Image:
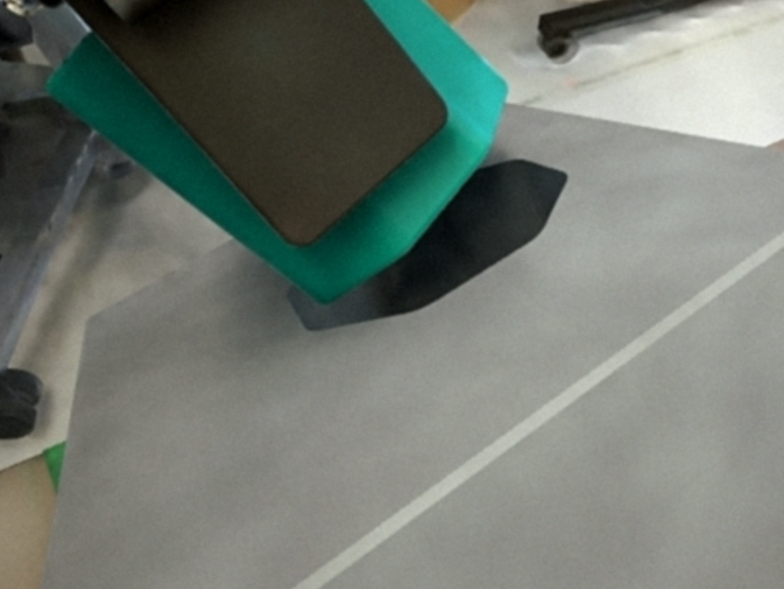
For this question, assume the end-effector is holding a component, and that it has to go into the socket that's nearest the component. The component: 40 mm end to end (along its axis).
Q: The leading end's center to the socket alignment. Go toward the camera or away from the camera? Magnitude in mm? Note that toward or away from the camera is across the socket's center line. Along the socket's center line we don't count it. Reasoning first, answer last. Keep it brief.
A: Leading end at [406, 186], socket at [426, 234]
Gap along the axis ≈ 7.4 mm
Pushed straight in, it lands at [429, 232]
Its miss has a component of 0.8 px away from the camera
Scale that way ≈ 2.5 px/mm
Offset = 0.8 / 2.5 = 0.3 mm
So: toward, 0.3 mm
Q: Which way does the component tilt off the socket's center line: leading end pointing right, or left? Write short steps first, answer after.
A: Leading end at [406, 186]
10 mm back along its center line: [350, 138]
If it were straight, that would be at [374, 121]
The difference has a component of 28.3 px left
At about 7.68 px/mm, that's 28.3 / 7.68 = 3.7 mm
Its back end leans asin(3.7 / 10) = 22° that way, so its leading end points right
So: right
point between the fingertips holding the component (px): [338, 172]
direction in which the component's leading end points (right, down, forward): [0.68, 0.65, 0.33]
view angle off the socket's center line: 70 deg
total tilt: 22 deg
